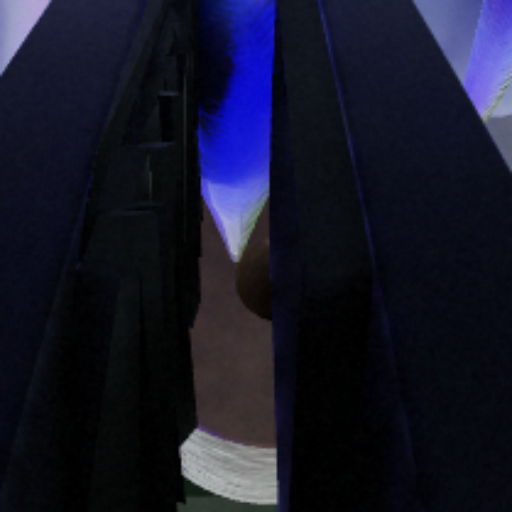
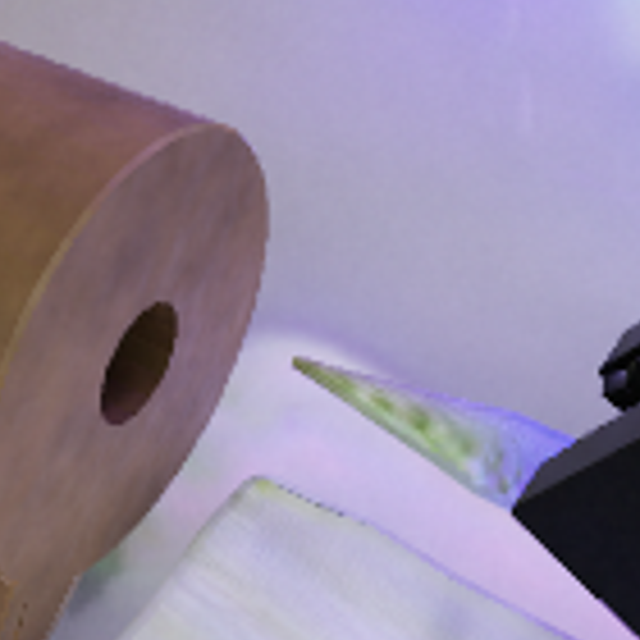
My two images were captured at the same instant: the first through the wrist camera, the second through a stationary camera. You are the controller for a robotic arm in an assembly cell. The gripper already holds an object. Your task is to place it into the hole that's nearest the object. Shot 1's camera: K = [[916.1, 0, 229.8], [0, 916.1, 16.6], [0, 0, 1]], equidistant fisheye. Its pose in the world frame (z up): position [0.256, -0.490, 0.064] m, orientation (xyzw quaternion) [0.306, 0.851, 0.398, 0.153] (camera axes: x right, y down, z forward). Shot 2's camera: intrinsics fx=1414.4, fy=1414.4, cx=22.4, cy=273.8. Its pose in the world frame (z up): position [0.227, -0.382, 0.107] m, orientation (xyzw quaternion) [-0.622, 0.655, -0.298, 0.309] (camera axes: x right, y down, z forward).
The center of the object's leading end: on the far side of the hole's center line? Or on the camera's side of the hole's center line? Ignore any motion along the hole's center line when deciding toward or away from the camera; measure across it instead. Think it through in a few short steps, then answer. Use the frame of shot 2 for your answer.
Shot 2: leading end at (293, 360), hole at (139, 364)
Shot 1: leading end at (235, 258), hole at (281, 279)
Let g be the gap along the axis, d the offset away from shot 2's camera, and s the offset downward in shot 2
s ≈ -6.7 mm
In shot 2 it looks 12.9 mm out along the axis: 0.91 g + 0.41 d + 0.01 s = 12.9
In shot 1 it looks -6.1 mm across the axis (right is positive): -0.78 d + 0.62 s = -6.1
Solving: g = 13.1 mm, d = 2.5 mm
Answer: far side

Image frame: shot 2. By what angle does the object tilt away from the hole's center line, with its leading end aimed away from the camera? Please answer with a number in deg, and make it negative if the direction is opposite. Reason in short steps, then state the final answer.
Leading end at (293, 360)
20 mm back along its center line: (493, 453)
If it were straight, that would be at (493, 451)
The difference has a component of 1.2 px away from the camera
At about 2.17 px/mm, that's 1.2 / 2.17 = 0.6 mm
Its back end leans asin(0.6 / 20) = 2° that way, so its leading end points towards the camera
Answer: -2
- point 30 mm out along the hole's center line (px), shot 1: (296, 175)
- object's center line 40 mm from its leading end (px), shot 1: (234, 67)
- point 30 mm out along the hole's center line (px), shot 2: (422, 502)
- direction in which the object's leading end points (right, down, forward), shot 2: [-0.79, -0.38, 0.47]
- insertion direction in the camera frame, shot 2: [-0.78, -0.37, 0.50]
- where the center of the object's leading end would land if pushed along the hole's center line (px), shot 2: (178, 307)
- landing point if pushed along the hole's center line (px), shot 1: (234, 296)

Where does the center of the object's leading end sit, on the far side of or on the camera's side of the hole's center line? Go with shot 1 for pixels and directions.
camera's side

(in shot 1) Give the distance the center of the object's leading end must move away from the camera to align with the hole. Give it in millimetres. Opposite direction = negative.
3.2
